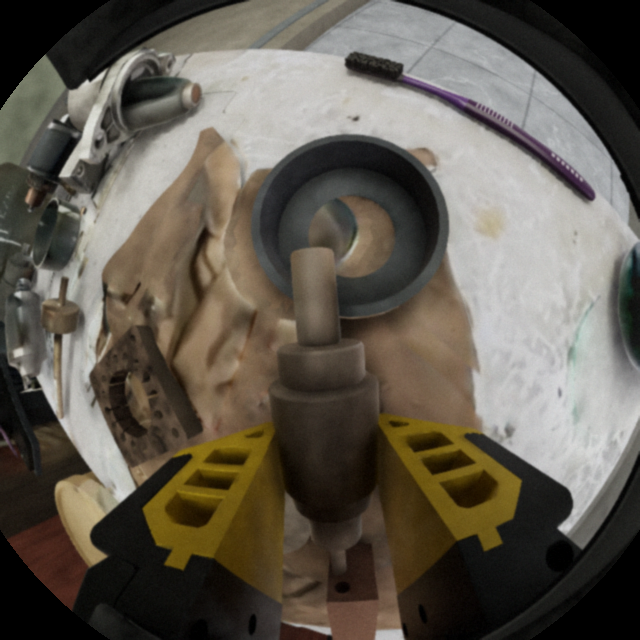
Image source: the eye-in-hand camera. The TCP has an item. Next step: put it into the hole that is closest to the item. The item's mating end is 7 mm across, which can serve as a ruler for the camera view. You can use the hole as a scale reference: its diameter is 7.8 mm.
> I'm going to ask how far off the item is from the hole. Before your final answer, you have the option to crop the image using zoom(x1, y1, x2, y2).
zoom(300, 510, 400, 610)
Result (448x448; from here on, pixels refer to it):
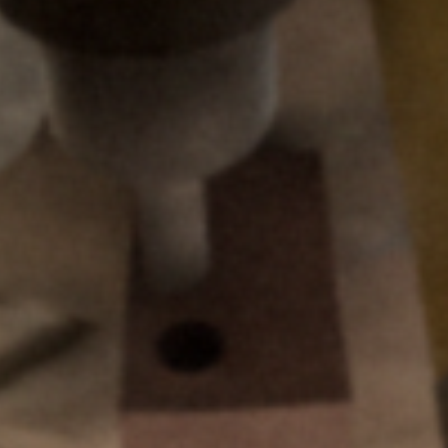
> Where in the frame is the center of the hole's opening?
(190, 346)
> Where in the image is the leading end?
(177, 271)
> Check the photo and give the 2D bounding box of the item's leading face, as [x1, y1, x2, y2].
[146, 248, 208, 294]
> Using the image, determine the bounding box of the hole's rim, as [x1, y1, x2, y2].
[154, 321, 227, 373]
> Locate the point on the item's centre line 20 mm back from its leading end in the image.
(168, 177)
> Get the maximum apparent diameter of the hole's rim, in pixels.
74
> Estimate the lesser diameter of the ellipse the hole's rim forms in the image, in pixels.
51
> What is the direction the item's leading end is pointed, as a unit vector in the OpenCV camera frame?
[0.08, 1.00, 0.05]
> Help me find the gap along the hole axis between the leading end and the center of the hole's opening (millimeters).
1.6
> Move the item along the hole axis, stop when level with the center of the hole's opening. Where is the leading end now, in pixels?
(177, 278)
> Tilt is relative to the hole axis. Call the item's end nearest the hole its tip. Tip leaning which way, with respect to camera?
Away from the camera.
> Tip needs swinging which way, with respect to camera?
Toward the camera.
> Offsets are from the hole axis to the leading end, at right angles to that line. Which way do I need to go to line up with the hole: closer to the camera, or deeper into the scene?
Closer to the camera.
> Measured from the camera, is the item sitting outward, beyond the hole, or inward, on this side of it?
Outward
